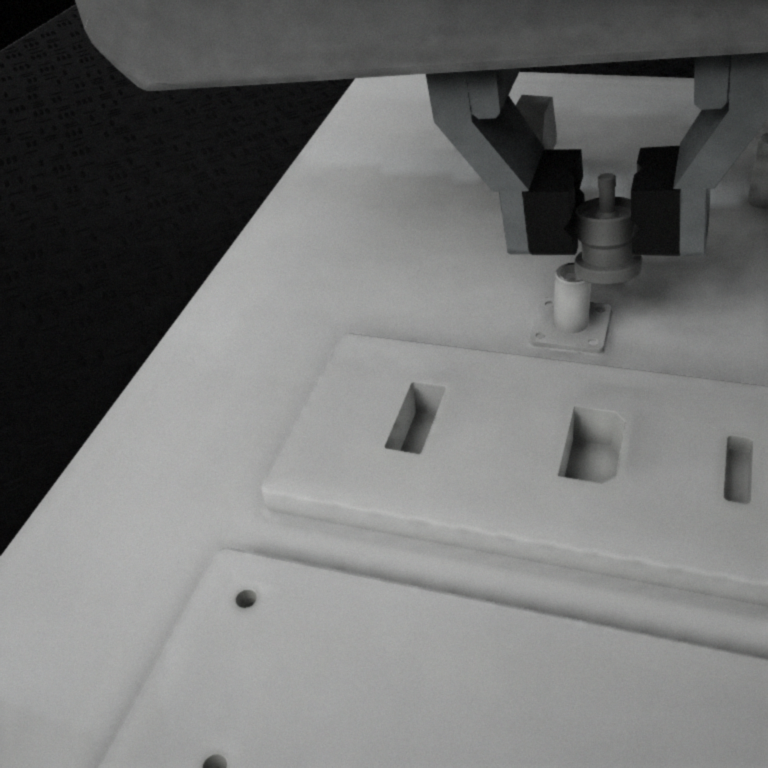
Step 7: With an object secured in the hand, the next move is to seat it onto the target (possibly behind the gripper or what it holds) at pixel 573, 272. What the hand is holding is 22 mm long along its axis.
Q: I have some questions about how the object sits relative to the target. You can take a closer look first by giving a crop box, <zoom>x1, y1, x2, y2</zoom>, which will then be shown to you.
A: <zoom>500, 170, 700, 370</zoom>
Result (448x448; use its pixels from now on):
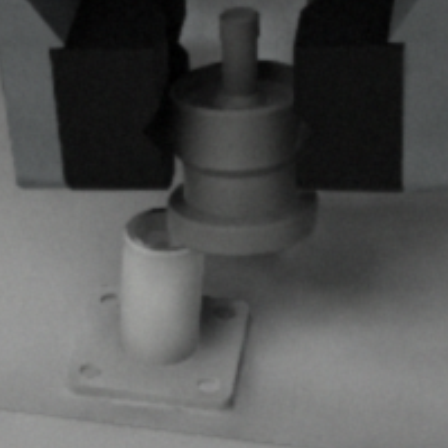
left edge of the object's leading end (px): (167, 228)
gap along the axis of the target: 3.8 mm
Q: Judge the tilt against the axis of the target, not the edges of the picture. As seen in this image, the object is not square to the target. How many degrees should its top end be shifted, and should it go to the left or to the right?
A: 5 degrees, to the right
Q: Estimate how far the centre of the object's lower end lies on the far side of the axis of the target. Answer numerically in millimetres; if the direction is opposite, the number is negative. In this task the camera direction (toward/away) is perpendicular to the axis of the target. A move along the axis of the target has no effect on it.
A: -4.3
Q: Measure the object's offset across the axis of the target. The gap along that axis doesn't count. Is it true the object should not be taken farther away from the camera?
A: No
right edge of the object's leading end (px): (319, 223)
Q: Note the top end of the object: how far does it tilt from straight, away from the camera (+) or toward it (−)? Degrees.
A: 10°
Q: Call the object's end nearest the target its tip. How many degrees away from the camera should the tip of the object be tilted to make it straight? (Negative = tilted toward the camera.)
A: 10°
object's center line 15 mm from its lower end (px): (240, 84)
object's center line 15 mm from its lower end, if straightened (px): (253, 96)
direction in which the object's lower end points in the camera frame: [0.14, 0.84, 0.52]
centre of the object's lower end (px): (242, 226)
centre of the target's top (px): (164, 229)
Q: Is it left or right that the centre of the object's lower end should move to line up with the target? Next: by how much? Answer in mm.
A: 7.7 mm left
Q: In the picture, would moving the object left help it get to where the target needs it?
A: Yes
